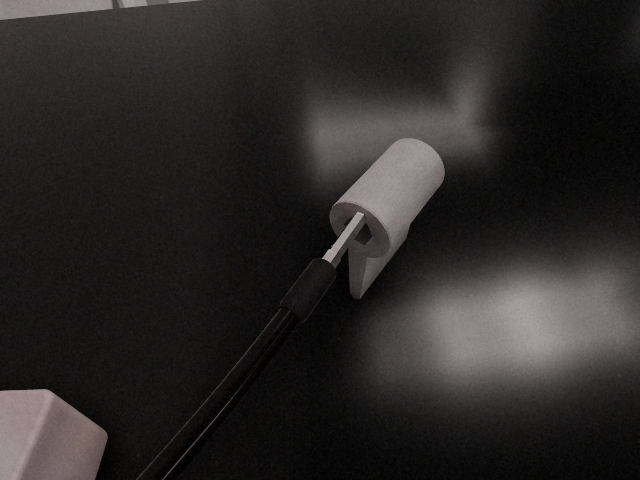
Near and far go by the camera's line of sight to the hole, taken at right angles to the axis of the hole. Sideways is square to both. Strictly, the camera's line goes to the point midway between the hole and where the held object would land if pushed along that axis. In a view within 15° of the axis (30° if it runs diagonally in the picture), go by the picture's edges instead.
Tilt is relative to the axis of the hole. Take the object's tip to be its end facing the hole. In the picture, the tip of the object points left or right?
left
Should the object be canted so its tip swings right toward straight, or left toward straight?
Right
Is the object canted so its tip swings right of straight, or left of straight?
Left
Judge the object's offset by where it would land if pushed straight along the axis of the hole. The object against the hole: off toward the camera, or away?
toward the camera
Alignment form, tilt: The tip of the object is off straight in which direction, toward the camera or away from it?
The tip is off straight by 2.7° away from the camera.
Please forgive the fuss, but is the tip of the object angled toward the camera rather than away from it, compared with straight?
No
